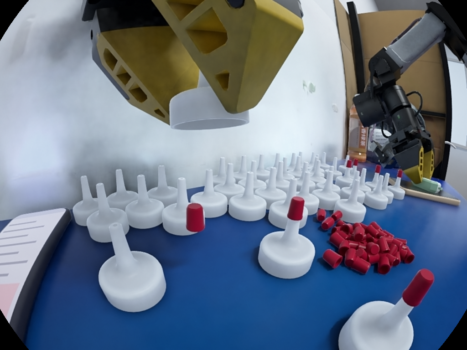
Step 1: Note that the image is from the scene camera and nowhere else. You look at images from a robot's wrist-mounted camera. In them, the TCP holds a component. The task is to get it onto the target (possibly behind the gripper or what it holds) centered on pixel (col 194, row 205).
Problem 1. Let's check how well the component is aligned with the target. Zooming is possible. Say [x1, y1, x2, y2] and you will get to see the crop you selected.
[100, 40, 310, 250]
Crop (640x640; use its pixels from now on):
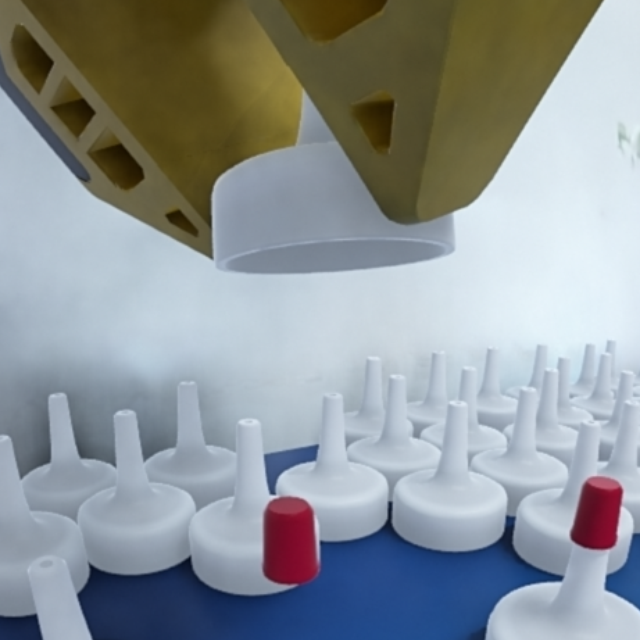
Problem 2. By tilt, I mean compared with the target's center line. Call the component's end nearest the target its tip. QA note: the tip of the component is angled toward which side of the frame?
Right
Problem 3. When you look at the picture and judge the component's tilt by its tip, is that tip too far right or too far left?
The tip is too far right.
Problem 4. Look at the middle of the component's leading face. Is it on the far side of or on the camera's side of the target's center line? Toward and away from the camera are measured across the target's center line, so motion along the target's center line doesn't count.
far side
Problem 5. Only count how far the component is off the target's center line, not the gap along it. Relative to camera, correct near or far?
Near
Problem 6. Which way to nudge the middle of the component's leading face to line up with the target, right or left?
left
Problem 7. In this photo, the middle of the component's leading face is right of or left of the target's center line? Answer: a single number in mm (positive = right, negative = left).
6
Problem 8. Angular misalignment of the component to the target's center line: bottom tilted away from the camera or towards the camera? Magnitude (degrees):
towards, 8 degrees
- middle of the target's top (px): (288, 504)
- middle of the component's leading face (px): (335, 259)
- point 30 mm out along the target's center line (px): (286, 281)
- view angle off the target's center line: 65 degrees
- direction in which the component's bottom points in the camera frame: [0.06, 0.99, 0.14]
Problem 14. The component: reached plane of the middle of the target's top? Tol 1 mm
no
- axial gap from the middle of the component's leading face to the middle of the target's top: 33 mm
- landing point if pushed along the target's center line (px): (331, 489)
